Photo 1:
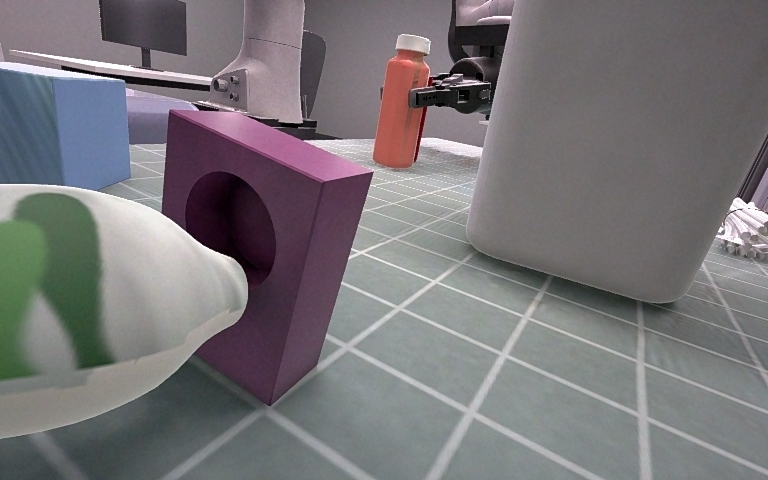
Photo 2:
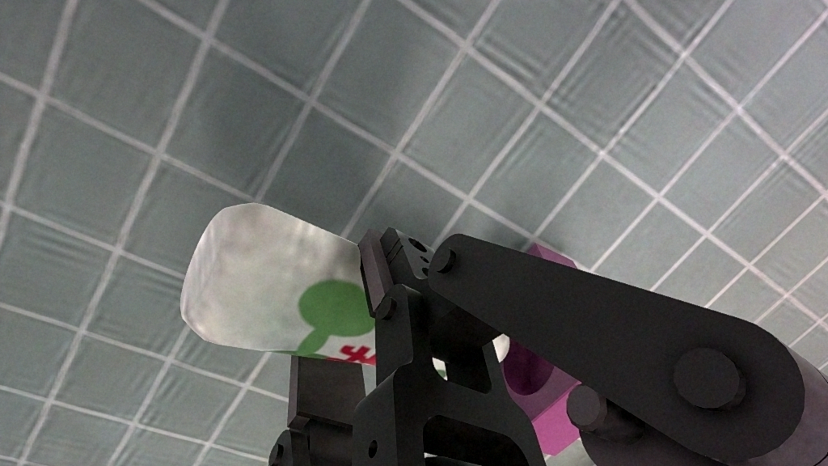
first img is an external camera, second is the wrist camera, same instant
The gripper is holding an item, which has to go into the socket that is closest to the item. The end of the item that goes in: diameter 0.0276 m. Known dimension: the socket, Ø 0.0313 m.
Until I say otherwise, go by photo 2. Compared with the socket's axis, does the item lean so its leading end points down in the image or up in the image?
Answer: Up
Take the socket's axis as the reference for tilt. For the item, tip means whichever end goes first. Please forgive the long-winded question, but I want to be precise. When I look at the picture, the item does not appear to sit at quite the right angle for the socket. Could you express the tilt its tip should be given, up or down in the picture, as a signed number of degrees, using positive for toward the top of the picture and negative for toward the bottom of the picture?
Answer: -2°
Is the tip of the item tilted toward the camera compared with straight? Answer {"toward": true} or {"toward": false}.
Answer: {"toward": false}
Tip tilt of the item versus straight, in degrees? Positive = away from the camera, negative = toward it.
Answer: +17°
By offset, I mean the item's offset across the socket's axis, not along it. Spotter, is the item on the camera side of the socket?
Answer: No
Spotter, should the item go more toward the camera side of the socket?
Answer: Yes
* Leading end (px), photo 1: (225, 291)
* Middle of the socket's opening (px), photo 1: (227, 233)
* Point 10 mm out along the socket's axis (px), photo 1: (194, 242)
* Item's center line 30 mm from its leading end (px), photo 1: (83, 301)
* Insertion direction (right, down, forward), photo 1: [0.44, -0.24, 0.87]
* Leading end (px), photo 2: (493, 343)
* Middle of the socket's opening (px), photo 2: (528, 354)
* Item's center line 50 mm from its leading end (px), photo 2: (403, 318)
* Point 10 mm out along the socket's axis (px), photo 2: (508, 346)
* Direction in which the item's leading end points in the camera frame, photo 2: [0.74, 0.33, 0.58]
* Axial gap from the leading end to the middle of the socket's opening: 8 mm
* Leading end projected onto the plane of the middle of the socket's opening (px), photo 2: (508, 349)
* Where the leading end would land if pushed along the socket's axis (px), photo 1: (248, 280)
